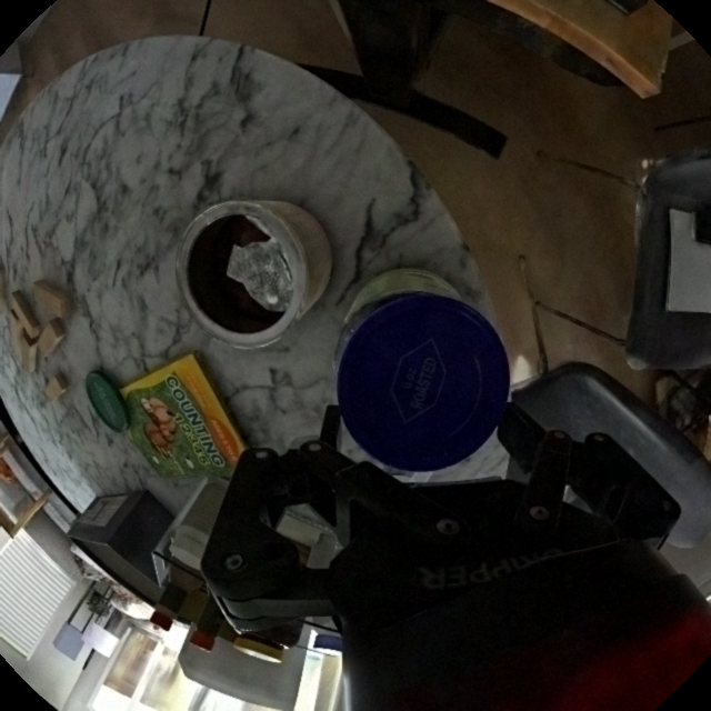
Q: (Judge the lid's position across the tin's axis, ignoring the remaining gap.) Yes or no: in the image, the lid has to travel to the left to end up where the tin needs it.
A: Yes
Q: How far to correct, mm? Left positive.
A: 8.2 mm
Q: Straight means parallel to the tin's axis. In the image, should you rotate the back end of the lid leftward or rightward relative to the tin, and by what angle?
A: Leftward, 13°
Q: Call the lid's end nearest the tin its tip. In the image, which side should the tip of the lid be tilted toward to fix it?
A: Right
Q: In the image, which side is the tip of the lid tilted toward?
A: Left
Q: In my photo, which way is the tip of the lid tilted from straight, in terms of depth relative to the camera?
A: Away from the camera
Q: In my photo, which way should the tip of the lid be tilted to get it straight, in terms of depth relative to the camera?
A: Toward the camera
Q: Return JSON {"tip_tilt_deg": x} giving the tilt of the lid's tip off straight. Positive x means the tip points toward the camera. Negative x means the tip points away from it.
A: {"tip_tilt_deg": -20}
